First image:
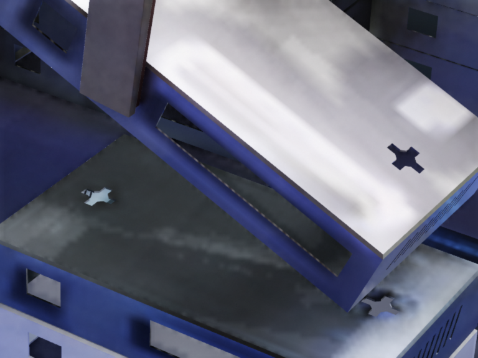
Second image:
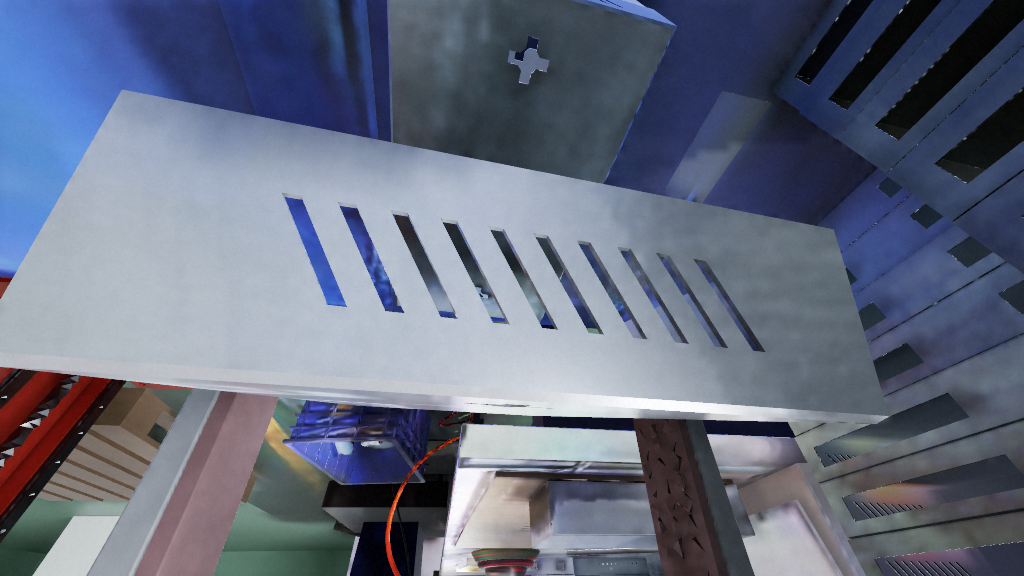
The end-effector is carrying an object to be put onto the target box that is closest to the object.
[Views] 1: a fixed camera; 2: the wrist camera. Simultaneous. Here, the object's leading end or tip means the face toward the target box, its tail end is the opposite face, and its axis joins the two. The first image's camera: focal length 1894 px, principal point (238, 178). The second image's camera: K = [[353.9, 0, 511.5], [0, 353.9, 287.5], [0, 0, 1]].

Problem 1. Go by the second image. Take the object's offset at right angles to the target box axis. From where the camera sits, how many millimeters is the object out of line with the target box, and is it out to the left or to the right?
7 mm, to the left

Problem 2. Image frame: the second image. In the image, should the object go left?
No

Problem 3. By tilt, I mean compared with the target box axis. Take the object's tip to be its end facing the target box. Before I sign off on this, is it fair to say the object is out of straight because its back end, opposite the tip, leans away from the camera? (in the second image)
Yes

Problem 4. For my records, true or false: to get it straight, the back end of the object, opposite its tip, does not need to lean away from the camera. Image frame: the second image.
True

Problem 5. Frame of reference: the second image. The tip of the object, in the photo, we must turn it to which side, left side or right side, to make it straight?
left

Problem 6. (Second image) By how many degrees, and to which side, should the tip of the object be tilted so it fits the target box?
2° to the left

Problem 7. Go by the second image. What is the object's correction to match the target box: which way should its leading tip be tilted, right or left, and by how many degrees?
Left, 2 degrees
